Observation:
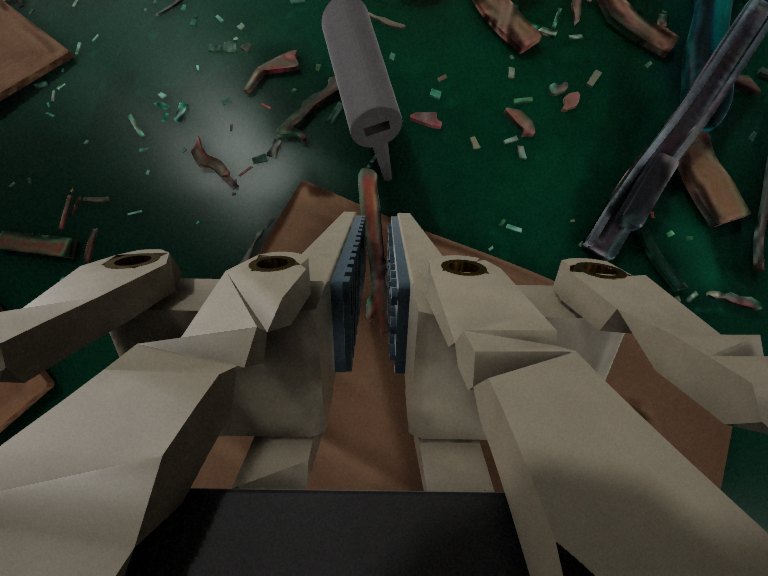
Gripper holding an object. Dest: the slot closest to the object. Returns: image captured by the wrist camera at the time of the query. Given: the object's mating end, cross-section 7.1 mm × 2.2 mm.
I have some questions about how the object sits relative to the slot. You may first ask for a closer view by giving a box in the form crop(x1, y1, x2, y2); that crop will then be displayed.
crop(270, 80, 450, 260)
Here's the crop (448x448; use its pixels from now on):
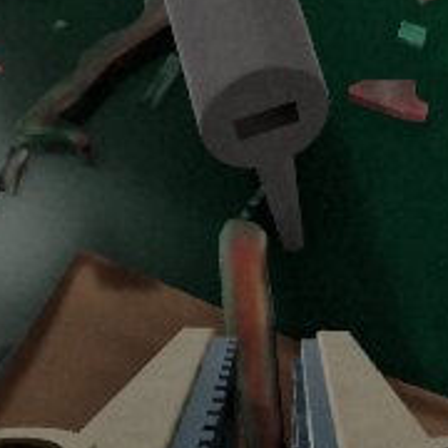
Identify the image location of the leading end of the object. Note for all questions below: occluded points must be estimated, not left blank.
x=239, y=220
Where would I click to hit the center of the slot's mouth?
x=265, y=121
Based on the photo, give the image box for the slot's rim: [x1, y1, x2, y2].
[231, 100, 299, 141]
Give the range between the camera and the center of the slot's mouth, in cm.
11.6 cm
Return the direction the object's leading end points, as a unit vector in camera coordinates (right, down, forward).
[-0.11, -0.99, 0.05]
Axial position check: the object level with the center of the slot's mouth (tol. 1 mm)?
no
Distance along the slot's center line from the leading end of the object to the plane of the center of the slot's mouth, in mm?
8 mm
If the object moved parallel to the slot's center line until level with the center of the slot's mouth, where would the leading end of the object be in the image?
x=225, y=170
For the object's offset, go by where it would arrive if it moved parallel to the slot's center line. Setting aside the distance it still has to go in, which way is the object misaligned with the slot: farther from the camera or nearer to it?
Farther
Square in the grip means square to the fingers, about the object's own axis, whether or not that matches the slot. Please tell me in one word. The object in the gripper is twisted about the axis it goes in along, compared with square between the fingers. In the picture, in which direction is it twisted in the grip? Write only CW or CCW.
CCW
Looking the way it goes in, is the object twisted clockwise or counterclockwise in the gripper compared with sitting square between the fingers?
It's twisted counterclockwise in the gripper.
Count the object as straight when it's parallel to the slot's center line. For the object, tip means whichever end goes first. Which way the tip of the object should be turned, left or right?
It should be turned to the left.
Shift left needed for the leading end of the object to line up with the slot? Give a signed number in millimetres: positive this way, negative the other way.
-7
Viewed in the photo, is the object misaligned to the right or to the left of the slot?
Left
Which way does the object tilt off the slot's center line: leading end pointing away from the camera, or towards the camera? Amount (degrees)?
10° towards
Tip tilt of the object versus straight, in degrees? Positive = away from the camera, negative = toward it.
-10°
